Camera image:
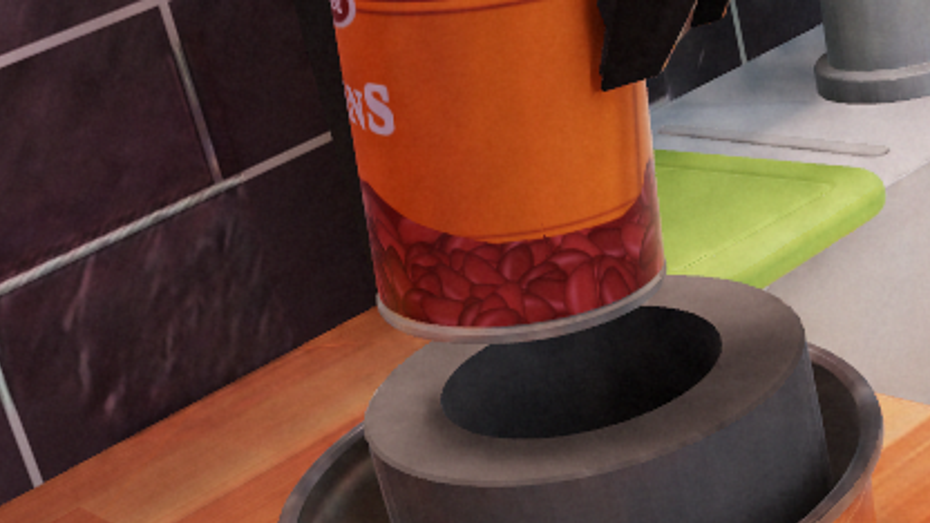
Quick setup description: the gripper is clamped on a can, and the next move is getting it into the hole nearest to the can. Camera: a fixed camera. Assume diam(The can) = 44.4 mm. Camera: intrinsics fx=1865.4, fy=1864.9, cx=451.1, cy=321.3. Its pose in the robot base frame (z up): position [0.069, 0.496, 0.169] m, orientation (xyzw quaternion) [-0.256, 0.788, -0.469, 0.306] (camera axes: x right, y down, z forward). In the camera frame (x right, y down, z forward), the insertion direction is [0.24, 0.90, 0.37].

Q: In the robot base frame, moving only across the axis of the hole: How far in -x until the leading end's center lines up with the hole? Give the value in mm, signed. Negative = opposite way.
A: 0.9
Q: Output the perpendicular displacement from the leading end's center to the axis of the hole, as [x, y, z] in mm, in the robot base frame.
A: [-0.9, -6.8, 0.0]
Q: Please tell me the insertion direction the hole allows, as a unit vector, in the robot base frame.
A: [0.00, 0.00, -1.00]
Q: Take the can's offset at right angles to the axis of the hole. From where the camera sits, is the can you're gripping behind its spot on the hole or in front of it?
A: In front
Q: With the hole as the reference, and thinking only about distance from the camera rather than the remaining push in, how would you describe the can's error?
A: Closer to the camera than the target
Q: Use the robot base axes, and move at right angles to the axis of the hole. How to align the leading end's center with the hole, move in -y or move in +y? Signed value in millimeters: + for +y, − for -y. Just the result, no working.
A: -6.8
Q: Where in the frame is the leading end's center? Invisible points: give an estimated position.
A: [522, 287]
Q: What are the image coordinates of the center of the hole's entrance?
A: [579, 368]
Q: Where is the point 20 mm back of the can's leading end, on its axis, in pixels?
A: [505, 163]
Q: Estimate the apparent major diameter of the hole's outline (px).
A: 287
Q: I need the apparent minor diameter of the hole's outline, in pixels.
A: 118
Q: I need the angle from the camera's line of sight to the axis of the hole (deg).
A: 66
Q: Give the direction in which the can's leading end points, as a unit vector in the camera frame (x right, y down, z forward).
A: [0.14, 0.92, 0.37]
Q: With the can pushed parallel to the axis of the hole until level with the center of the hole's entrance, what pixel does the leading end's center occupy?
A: [547, 386]
